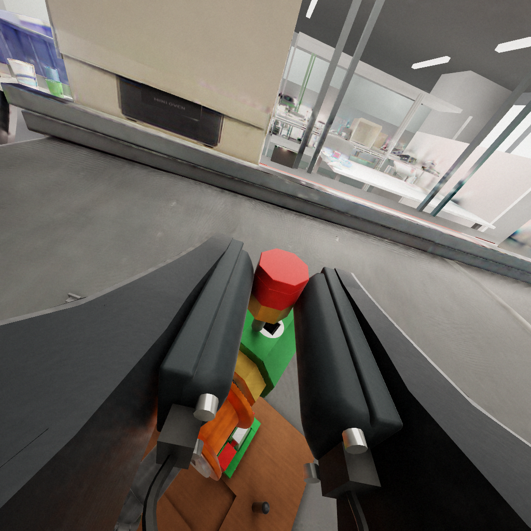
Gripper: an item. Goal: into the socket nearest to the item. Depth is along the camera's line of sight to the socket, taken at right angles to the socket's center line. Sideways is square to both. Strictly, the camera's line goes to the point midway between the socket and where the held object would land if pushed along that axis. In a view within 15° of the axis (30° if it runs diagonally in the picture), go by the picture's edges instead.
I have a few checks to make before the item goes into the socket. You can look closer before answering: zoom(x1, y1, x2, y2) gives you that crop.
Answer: zoom(200, 260, 300, 360)
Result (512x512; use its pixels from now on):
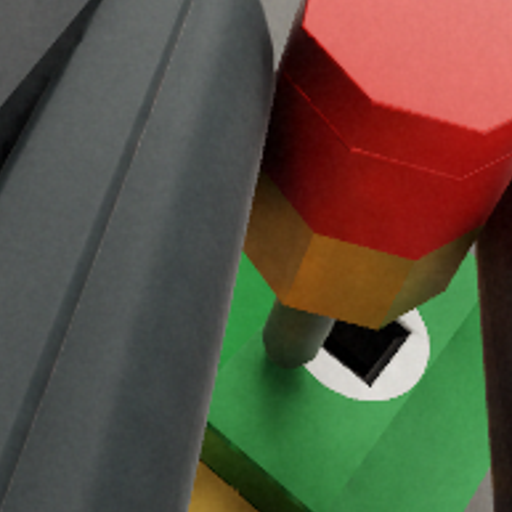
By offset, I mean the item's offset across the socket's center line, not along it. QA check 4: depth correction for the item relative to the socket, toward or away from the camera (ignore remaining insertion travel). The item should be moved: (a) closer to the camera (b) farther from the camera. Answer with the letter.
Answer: b
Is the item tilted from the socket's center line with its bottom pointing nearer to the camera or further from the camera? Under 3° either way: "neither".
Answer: neither
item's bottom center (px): [285, 351]
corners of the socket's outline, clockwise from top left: [349, 285], [408, 331], [369, 381], [308, 331]
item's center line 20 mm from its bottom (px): [354, 201]
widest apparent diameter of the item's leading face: 55 px
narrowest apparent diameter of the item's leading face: 47 px
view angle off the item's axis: 34°
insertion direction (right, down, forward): [-0.29, 0.73, 0.62]
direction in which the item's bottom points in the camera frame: [-0.27, 0.73, 0.63]
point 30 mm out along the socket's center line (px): [492, 95]
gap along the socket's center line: 0.6 mm
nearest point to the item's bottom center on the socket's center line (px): [361, 327]
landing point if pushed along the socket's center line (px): [283, 355]
